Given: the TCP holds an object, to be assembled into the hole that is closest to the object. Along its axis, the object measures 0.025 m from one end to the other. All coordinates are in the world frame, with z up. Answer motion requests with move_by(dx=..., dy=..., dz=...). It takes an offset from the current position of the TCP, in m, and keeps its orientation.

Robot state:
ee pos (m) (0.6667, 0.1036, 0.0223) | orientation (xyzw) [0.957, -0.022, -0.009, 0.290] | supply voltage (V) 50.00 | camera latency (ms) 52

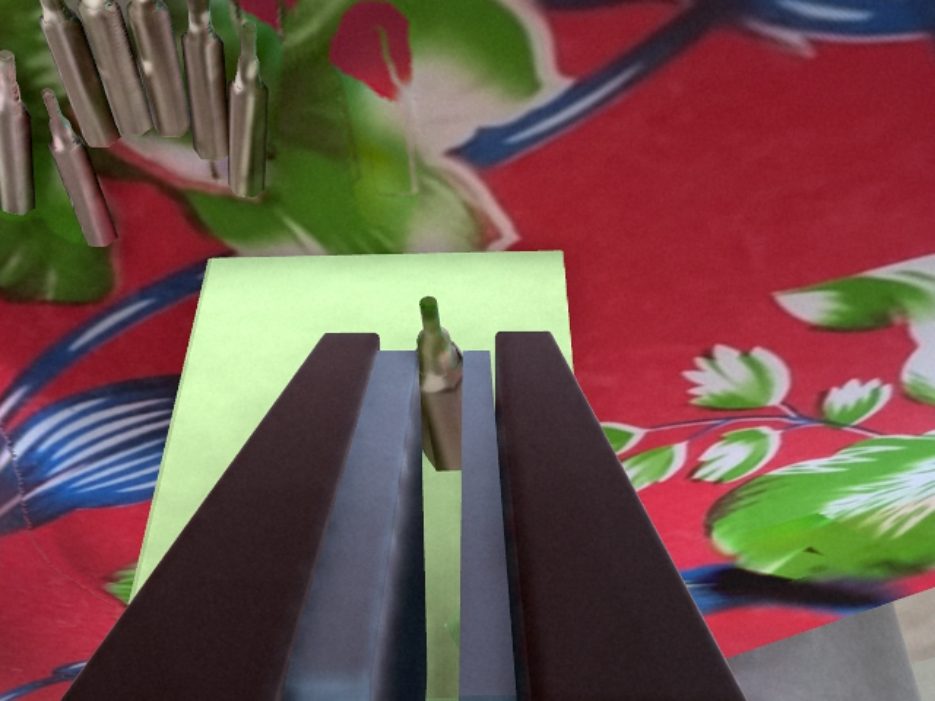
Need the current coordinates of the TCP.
(0.6667, 0.1036, 0.0223)
